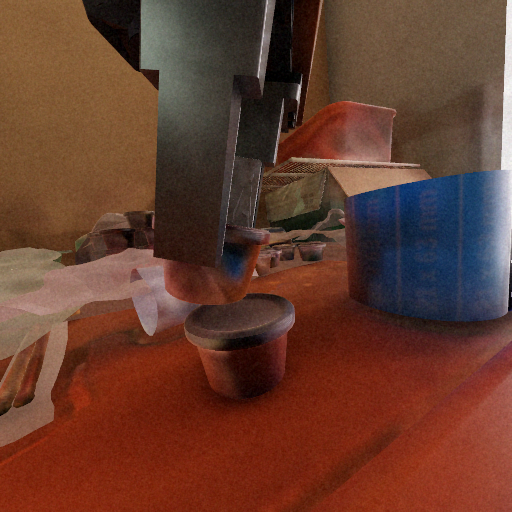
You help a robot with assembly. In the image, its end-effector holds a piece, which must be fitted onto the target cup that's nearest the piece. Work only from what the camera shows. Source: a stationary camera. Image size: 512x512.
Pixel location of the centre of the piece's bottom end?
(207, 290)
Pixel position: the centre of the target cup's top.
(239, 308)
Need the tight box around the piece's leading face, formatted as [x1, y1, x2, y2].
[164, 279, 246, 306]
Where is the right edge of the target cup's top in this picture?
(290, 299)
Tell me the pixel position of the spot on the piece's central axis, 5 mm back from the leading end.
(209, 277)
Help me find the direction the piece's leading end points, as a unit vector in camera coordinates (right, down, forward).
[-0.15, 0.98, 0.14]
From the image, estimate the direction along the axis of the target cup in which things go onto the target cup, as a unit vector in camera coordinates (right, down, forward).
[0.10, 0.99, 0.12]
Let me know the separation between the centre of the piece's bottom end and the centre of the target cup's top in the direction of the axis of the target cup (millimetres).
8 mm
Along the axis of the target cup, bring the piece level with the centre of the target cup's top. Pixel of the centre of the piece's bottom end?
(210, 310)
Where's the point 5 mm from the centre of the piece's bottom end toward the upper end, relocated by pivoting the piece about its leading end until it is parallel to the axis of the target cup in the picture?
(205, 277)
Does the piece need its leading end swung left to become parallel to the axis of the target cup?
no
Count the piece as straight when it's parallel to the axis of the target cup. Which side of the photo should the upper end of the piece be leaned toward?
The left.
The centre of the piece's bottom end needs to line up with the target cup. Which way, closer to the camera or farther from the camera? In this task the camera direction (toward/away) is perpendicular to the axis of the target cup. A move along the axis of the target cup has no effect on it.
closer
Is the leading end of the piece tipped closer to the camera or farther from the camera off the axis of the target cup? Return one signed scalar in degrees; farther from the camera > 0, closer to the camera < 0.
4
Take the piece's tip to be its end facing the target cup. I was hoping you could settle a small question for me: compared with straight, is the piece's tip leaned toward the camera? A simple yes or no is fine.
No
